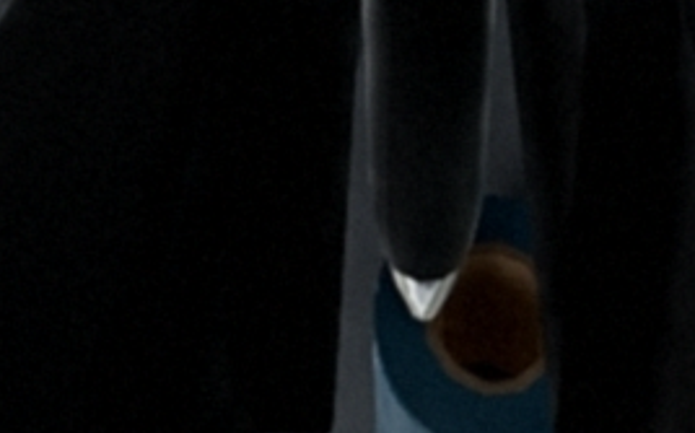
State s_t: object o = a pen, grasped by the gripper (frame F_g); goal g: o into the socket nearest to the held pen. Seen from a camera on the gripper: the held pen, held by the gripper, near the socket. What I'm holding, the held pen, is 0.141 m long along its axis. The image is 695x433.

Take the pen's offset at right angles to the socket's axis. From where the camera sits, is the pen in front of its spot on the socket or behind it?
in front

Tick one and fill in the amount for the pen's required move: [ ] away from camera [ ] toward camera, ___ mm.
Away from camera, 1 mm

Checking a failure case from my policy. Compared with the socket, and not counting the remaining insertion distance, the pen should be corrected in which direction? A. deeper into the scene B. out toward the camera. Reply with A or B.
A

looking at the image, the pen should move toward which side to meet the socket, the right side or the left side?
the right side

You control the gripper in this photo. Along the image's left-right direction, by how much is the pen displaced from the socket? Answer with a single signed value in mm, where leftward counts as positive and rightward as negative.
+7 mm

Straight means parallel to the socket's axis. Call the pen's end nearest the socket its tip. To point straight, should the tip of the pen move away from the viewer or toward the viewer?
away

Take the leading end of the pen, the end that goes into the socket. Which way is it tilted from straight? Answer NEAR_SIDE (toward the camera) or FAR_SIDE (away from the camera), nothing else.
NEAR_SIDE

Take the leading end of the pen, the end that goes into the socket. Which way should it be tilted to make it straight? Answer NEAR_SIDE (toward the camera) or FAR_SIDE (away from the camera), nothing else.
FAR_SIDE
